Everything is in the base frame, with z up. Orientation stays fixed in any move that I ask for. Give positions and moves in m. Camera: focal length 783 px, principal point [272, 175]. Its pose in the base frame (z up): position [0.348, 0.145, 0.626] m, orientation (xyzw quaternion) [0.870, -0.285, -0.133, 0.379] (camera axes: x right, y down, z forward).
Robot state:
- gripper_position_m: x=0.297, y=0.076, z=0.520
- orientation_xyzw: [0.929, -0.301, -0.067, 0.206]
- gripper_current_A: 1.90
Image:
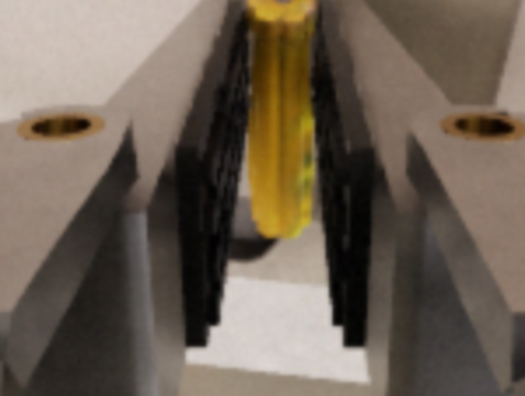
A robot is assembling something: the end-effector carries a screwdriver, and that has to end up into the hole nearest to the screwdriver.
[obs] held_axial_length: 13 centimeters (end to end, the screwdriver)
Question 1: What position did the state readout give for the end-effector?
x=0.297, y=0.076, z=0.520
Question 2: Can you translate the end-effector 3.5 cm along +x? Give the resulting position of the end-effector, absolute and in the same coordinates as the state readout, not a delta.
x=0.332, y=0.076, z=0.520
